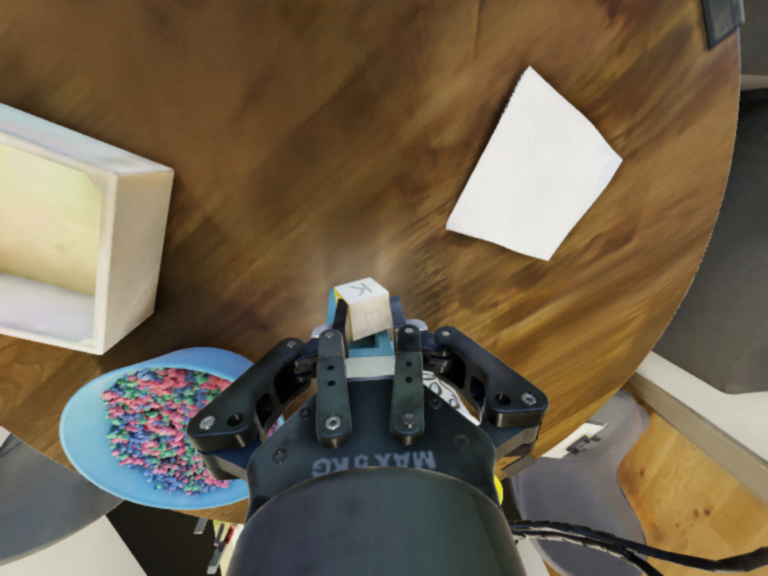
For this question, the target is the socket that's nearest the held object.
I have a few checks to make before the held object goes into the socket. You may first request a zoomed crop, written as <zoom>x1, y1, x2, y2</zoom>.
<zoom>310, 260, 430, 380</zoom>
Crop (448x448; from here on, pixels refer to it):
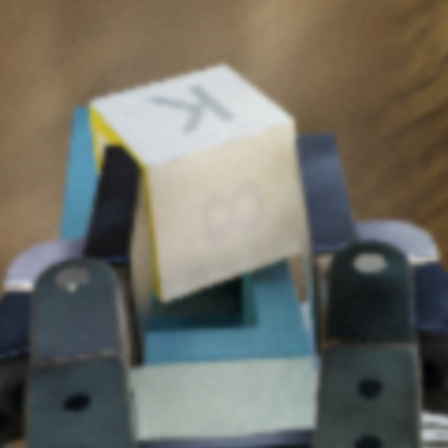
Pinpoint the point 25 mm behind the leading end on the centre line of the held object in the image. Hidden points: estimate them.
(190, 129)
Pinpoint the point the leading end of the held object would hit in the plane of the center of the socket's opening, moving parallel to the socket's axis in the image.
(201, 259)
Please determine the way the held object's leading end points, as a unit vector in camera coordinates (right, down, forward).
[0.05, 0.89, 0.46]
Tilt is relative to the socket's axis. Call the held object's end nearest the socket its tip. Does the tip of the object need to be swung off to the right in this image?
No.
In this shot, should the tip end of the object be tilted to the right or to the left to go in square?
It should be tilted to the left.
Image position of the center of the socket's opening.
(171, 284)
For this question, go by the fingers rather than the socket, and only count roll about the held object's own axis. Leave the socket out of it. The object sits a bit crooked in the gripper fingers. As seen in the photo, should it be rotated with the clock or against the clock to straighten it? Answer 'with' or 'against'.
with
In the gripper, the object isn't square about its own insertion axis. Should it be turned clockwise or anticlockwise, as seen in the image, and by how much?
clockwise, 26.0°
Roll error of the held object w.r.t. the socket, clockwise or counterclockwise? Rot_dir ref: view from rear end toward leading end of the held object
Counterclockwise
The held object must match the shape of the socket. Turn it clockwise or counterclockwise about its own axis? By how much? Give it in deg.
Clockwise, 21.8°
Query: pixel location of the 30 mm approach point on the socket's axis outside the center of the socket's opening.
(170, 141)
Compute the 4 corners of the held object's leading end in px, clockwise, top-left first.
(104, 230), (234, 187), (303, 254), (161, 306)
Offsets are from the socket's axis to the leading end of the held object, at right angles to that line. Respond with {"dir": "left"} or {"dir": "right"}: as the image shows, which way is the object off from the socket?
{"dir": "right"}
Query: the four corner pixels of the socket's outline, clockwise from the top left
(92, 246), (244, 240), (260, 326), (87, 335)
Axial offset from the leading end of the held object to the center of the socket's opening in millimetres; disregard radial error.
3.9 mm
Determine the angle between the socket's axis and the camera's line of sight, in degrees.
56.8°
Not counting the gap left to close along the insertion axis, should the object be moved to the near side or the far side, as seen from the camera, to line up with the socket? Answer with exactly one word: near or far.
near
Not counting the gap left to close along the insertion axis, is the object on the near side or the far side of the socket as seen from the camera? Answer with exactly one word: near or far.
far
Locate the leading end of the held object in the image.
(201, 242)
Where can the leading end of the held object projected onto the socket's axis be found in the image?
(171, 266)
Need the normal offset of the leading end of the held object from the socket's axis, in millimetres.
10.5 mm
